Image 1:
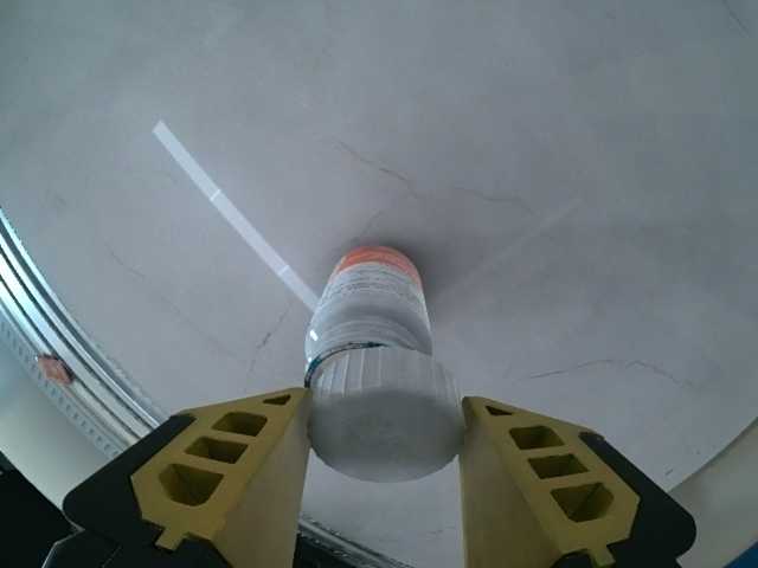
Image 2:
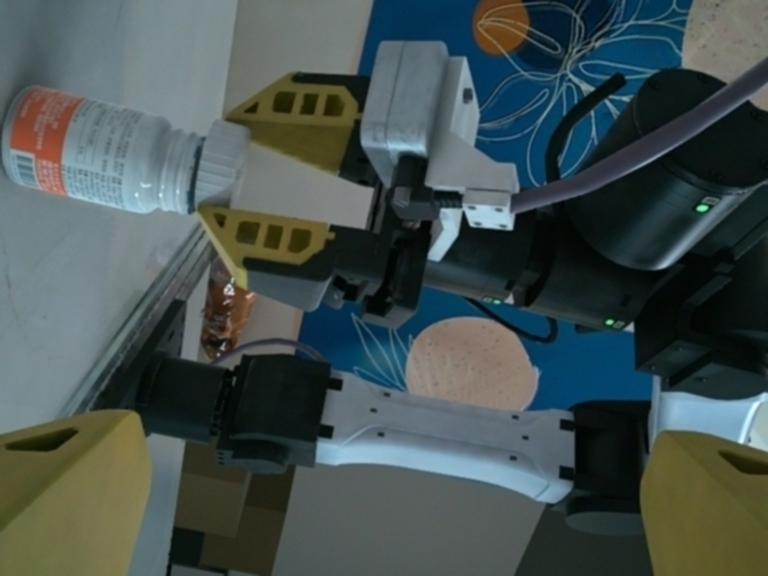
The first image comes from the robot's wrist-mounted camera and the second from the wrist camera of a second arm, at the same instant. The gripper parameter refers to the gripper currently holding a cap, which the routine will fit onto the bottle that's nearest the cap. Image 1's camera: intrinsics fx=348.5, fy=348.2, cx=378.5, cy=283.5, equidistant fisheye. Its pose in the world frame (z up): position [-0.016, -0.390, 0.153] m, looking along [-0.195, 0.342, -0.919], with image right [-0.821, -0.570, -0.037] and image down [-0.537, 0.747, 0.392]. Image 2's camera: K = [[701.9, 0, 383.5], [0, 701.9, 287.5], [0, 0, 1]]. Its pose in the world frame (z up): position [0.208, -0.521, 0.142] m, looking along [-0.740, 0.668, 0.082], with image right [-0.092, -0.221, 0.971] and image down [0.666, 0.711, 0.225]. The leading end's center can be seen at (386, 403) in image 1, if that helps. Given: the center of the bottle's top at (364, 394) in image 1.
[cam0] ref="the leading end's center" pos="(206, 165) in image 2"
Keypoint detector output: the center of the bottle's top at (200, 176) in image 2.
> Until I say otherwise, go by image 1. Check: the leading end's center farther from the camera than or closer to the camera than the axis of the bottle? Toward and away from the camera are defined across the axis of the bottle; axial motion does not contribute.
farther
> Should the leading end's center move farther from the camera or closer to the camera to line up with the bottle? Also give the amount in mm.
closer, 2 mm
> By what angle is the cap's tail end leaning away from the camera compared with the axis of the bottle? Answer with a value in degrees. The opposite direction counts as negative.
2
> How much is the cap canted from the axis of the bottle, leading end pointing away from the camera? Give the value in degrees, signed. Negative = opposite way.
-2
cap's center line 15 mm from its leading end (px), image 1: (386, 443)
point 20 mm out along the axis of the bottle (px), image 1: (358, 446)
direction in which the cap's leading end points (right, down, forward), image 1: [0.03, -0.43, 0.90]
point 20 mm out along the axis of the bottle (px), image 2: (244, 186)
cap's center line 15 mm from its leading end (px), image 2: (239, 173)
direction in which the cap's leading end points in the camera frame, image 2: [-0.97, -0.23, -0.13]
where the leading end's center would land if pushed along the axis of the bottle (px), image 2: (204, 164)
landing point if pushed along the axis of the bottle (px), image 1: (386, 401)
